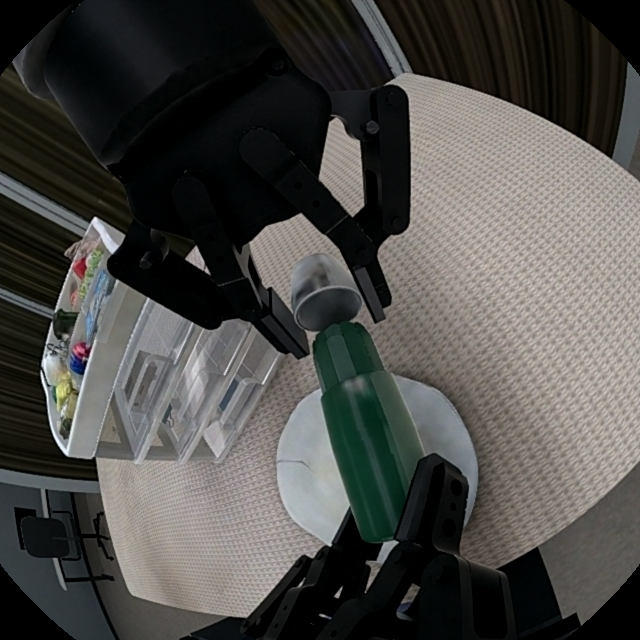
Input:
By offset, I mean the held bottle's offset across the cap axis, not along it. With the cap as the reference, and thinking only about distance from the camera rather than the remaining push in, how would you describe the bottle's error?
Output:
Further from the camera than the target

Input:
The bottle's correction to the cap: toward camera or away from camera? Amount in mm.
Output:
Toward camera, 7.6 mm.

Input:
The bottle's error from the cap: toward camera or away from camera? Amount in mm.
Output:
Away from camera, 7.6 mm.
